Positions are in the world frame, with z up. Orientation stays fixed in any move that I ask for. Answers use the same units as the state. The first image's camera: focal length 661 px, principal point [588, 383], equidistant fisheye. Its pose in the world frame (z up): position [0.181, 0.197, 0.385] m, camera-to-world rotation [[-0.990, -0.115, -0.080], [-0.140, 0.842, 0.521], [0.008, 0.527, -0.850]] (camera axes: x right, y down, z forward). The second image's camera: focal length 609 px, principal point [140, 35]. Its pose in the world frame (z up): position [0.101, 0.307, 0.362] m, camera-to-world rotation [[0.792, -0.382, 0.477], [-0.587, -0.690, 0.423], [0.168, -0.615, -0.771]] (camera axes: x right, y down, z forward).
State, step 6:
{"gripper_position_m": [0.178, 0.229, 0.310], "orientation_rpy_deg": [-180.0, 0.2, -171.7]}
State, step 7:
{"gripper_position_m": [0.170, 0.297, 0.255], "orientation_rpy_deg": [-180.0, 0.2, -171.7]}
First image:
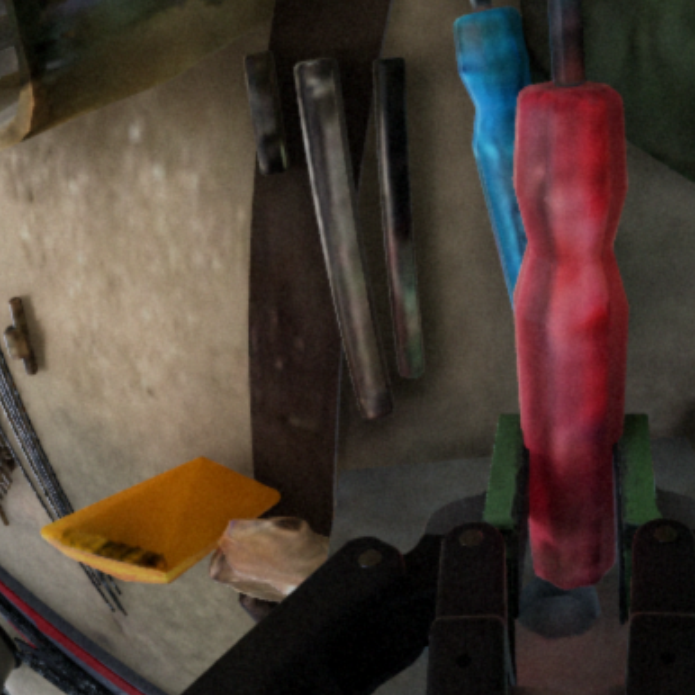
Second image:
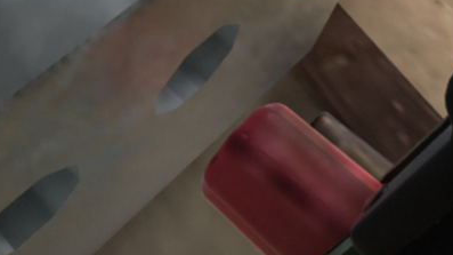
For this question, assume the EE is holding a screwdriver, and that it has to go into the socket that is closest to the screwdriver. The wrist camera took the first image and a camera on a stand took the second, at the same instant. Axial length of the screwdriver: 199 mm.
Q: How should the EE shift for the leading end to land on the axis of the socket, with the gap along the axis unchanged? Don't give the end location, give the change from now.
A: [0.005, 0.001, 0.004]

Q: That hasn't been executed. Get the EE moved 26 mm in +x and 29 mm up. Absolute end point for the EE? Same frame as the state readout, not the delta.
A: [0.196, 0.297, 0.284]
